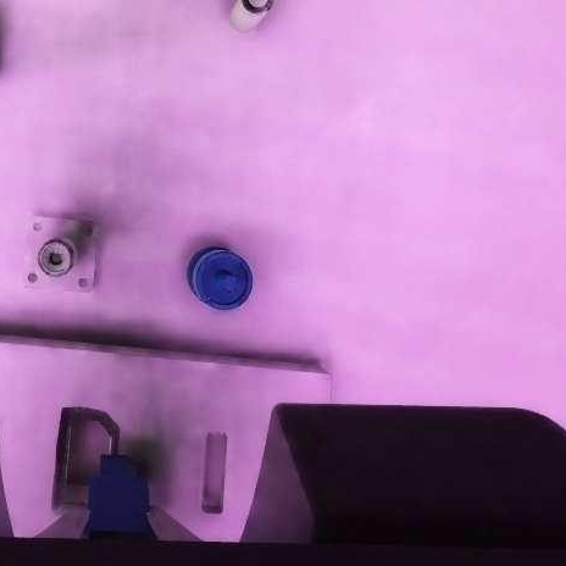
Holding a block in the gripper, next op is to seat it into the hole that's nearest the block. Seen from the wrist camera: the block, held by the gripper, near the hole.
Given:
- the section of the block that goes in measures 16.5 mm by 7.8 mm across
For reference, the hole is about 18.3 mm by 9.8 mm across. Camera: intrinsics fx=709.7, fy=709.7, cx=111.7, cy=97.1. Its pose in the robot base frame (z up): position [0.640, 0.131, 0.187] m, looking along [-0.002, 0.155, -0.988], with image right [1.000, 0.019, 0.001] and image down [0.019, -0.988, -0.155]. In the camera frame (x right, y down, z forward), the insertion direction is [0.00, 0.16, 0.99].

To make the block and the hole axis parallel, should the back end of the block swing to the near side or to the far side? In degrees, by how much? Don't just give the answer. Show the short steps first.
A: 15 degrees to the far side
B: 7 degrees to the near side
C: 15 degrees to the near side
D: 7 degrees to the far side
If it were straight, the block would be seen about 20° from end-on
It's seen about 35° from end-on
Its back end leans 35 - 20 = 15° to the far side, so its leading end points to the near side
Final answer: C
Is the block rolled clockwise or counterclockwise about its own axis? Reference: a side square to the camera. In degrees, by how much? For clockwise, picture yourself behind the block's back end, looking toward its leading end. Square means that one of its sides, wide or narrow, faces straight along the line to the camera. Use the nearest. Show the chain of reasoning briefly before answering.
Across its leading end, its midline runs from [99, 489] to [135, 490]
Square to the camera, that would run from [99, 490] to [135, 490]
So it's rolled about 1° clockwise
Final answer: 1 degree clockwise
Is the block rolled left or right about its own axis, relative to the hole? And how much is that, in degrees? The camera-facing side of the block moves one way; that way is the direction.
4 degrees left
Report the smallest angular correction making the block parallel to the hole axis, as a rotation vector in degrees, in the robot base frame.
[-15, 0, 0]
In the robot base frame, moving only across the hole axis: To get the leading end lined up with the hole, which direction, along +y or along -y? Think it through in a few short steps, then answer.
Move right ≈ -6.8 mm, along [1.00, -0.02, 0.00]
Move to the far side ≈ -4.2 mm, along [-0.02, -1.00, 0.00]
y: -6.8 × -0.02 + -4.2 × -1.0 = 4.3 mm
Final answer: +y
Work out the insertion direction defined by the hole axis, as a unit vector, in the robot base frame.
[0.00, 0.00, -1.00]
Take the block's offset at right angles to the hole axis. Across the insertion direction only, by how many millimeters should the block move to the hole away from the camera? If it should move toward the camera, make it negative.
-4.2 mm
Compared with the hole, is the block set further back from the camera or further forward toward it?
Further back
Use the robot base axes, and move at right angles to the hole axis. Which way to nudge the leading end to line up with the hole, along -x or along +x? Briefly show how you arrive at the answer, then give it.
Move right ≈ -6.8 mm, along [1.00, -0.02, 0.00]
Move to the far side ≈ -4.2 mm, along [-0.02, -1.00, 0.00]
x: -6.8 × 1.0 + -4.2 × -0.02 = -6.7 mm
Final answer: -x
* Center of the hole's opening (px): [88, 462]
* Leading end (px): [117, 490]
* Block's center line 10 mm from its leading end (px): [117, 521]
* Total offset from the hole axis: 8.0 mm
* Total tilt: 15 degrees
